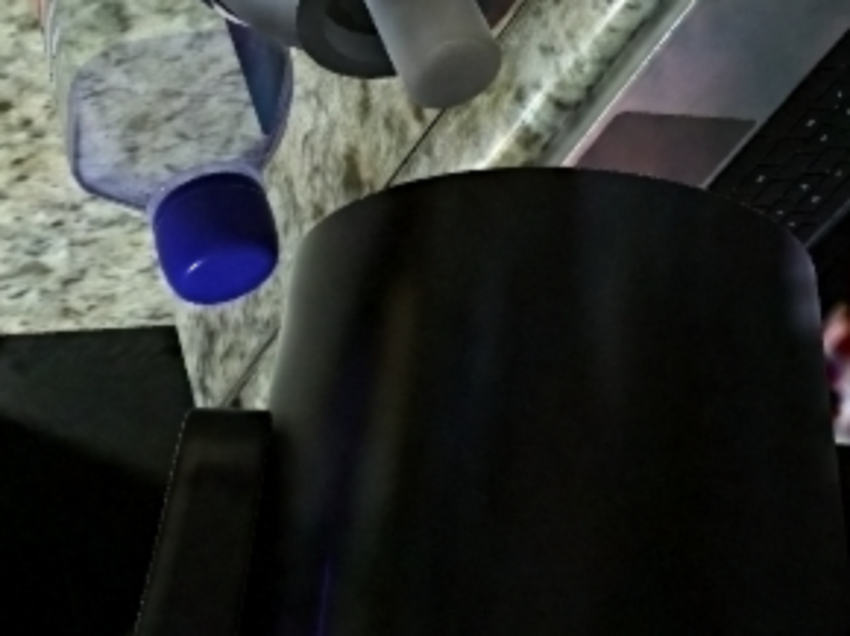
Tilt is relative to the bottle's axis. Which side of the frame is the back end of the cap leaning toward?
Left
